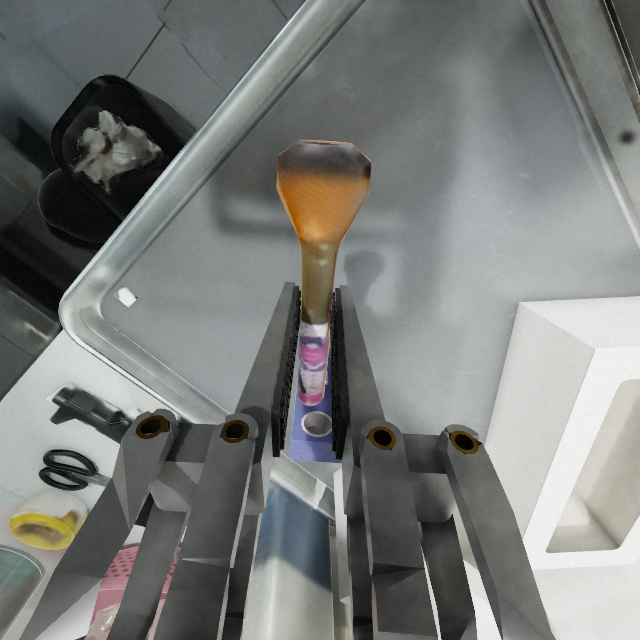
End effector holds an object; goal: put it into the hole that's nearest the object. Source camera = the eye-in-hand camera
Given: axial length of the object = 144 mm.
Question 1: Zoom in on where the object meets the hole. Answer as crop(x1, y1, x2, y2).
crop(230, 310, 370, 450)
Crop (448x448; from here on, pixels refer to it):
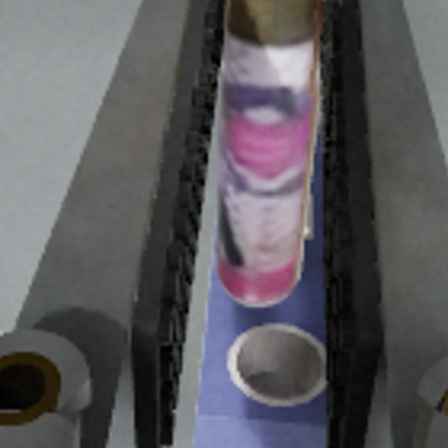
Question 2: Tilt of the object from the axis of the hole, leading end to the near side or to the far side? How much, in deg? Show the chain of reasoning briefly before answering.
Leading end at (257,282)
50 mm back along its center line: (268,112)
If it were straight, that would be at (285,110)
The difference has a component of 4.7 px to the near side
At about 4.5 px/mm, that's 4.7 / 4.5 = 1.0 mm
Its tail end leans asin(1.0 / 50) = 1° that way, so its leading end points to the far side
Answer: far side, 1 degree
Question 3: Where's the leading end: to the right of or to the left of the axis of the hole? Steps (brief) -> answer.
Leading end at (257,282), hole at (279,363)
Gap along the axis ≈ 25.7 mm
Pushed straight in, it lands at (246,349)
Its miss has a component of 35.3 px left
Scale that way ≈ 4.68 px/mm
Offset = 35.3 / 4.68 = 7.5 mm
Answer: left
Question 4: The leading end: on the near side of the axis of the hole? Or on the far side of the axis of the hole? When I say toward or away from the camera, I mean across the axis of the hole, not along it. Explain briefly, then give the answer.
Leading end at (257,282), hole at (279,363)
Gap along the axis ≈ 25.7 mm
Pushed straight in, it lands at (246,349)
Its miss has a component of 7.1 px to the far side
Scale that way ≈ 4.28 px/mm
Offset = 7.1 / 4.28 = 1.7 mm
Answer: far side
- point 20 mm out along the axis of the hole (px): (290,313)
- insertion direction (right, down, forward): [-0.11, 0.73, 0.67]
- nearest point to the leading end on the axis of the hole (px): (293,297)
